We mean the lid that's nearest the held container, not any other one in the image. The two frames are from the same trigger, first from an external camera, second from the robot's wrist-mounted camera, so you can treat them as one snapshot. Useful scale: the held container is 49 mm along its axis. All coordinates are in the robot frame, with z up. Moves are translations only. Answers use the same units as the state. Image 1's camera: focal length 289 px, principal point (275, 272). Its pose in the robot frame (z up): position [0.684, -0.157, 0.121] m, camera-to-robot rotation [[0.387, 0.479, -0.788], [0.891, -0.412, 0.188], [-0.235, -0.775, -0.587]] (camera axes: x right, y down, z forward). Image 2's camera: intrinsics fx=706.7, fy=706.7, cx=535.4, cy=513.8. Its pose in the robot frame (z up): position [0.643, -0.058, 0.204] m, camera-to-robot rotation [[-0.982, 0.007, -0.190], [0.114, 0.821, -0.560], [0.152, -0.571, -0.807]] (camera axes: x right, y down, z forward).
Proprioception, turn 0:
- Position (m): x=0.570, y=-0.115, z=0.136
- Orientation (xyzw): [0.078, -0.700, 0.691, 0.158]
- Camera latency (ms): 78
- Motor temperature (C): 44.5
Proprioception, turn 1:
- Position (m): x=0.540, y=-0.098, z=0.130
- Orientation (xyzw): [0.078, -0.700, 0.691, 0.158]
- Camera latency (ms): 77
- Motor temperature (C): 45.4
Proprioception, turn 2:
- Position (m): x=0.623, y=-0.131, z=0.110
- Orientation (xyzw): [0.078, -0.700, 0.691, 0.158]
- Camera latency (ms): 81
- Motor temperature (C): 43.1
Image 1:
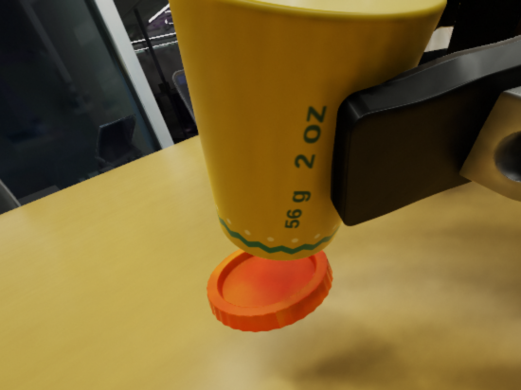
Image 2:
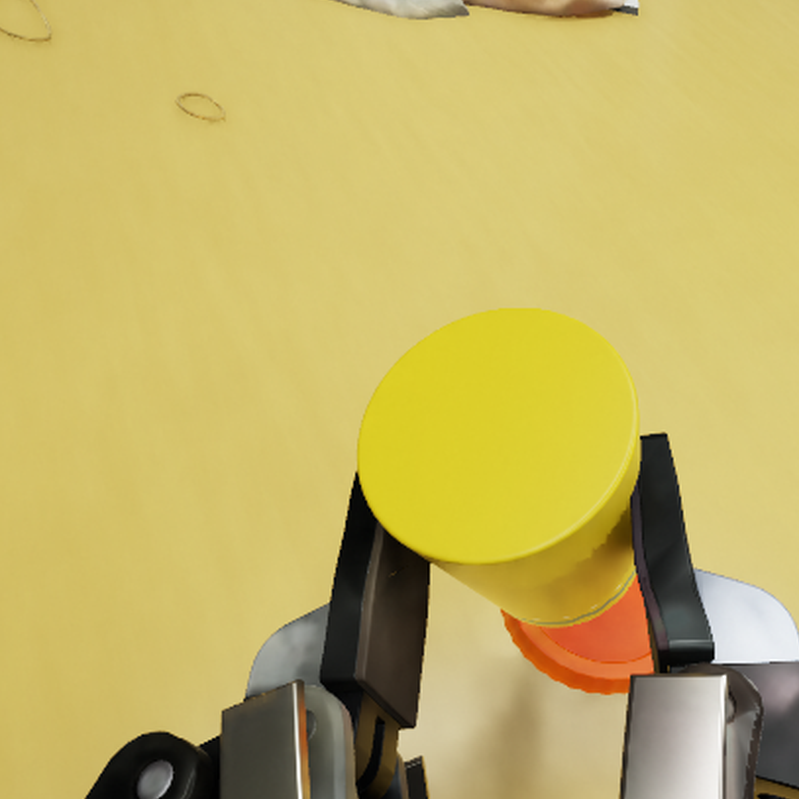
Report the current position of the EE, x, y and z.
x=0.623, y=-0.131, z=0.110

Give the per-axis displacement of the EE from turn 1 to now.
x=0.083, y=-0.033, z=-0.020

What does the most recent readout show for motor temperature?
43.1 C

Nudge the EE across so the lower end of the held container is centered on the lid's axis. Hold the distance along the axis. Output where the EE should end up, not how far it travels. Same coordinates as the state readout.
x=0.606, y=-0.136, z=0.110
